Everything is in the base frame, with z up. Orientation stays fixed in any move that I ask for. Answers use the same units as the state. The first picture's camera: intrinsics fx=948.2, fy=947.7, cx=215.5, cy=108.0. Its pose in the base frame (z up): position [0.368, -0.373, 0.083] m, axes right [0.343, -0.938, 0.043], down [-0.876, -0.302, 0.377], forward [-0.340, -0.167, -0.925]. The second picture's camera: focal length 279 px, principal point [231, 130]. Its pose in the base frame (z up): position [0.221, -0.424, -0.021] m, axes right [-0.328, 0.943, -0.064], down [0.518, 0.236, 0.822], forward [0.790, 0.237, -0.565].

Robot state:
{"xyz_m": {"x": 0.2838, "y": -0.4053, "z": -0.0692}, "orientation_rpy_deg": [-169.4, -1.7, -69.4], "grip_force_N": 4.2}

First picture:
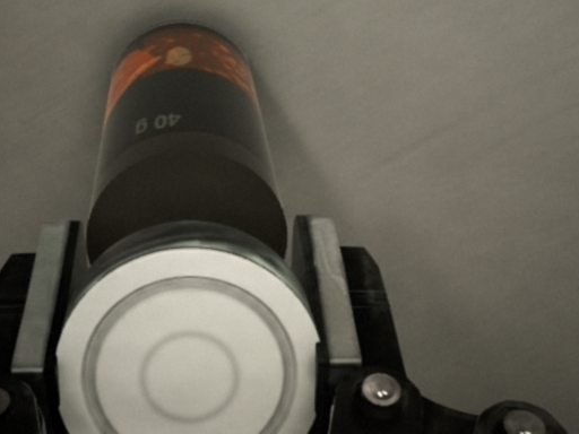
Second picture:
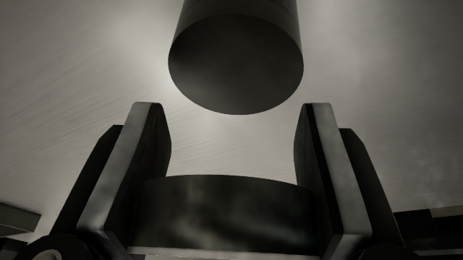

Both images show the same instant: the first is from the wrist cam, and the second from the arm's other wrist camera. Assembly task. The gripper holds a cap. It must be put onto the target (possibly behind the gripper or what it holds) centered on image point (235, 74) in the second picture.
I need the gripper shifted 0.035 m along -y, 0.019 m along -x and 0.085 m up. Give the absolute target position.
{"x": 0.2648, "y": -0.4403, "z": 0.0158}
